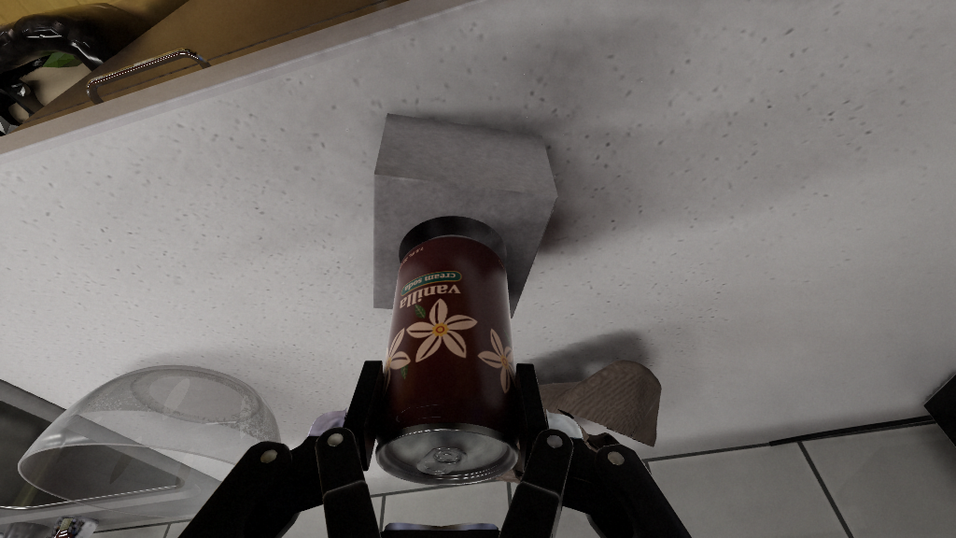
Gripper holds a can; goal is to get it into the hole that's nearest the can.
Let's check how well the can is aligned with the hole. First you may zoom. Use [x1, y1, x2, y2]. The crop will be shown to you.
[240, 98, 680, 538]
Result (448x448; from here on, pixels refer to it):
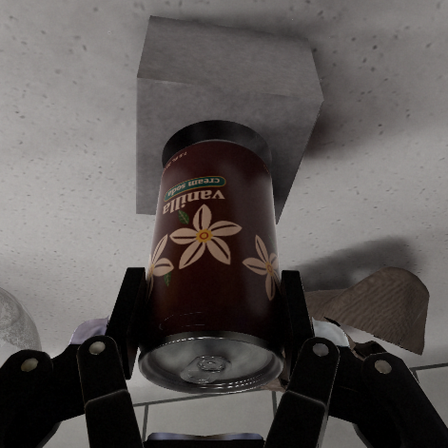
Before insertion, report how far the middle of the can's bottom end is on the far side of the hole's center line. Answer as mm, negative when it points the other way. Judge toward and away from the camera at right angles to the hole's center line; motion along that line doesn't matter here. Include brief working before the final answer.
Leading end at [217, 171], hole at [217, 162]
Gap along the axis ≈ 2.3 mm
Pushed straight in, it lands at [217, 168]
Its miss has a component of 5.8 px farther from the camera
Scale that way ≈ 1.31 px/mm
Offset = 5.8 / 1.31 = 4.4 mm
Final answer: 4.4
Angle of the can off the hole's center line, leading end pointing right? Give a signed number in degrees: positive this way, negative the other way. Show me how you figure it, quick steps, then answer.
Leading end at [217, 171]
50 mm back along its center line: [214, 248]
If it were straight, that would be at [217, 249]
The difference has a component of 2.4 px left
At about 2.19 px/mm, that's 2.4 / 2.19 = 1.1 mm
Its back end leans asin(1.1 / 50) = 1° that way, so its leading end points right
Final answer: 1
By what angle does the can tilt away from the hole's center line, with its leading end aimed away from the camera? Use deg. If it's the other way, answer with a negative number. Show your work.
Leading end at [217, 171]
50 mm back along its center line: [214, 248]
If it were straight, that would be at [217, 249]
The difference has a component of 1.3 px closer to the camera
At about 1.24 px/mm, that's 1.3 / 1.24 = 1.0 mm
Its back end leans asin(1.0 / 50) = 1° that way, so its leading end points farther from the camera
Final answer: 1
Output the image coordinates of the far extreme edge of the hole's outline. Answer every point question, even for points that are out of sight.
[217, 197]
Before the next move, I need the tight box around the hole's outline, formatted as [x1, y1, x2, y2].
[162, 120, 271, 197]
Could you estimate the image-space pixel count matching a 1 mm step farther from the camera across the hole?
1.3
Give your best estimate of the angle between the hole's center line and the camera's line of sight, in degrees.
45
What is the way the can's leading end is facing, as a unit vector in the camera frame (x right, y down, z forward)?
[-0.02, -0.71, 0.70]
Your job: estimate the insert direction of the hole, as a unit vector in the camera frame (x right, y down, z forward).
[-0.04, -0.73, 0.69]
